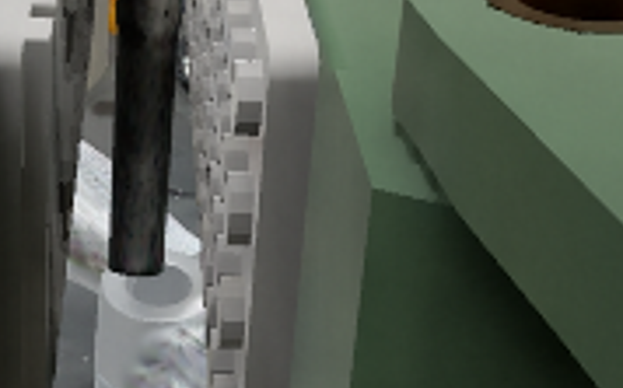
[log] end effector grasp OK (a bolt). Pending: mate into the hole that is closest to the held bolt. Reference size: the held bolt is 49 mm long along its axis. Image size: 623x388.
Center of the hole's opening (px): [158, 283]
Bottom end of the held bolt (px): [135, 271]
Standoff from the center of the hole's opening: 3.6 mm
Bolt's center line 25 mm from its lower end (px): [147, 42]

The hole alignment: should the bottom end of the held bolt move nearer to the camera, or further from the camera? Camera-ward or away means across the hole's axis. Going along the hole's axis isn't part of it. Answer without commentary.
Further

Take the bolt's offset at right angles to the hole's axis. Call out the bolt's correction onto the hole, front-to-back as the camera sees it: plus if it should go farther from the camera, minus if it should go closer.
+2.9 mm
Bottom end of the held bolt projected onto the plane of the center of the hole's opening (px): [133, 299]

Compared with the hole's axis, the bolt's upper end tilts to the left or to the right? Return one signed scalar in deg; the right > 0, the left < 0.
-0.8
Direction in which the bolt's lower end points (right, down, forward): [-0.03, 0.86, 0.51]

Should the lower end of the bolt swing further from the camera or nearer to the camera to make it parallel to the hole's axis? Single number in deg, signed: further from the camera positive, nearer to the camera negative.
3.7

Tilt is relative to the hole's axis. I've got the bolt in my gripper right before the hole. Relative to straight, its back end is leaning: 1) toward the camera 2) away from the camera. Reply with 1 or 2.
2
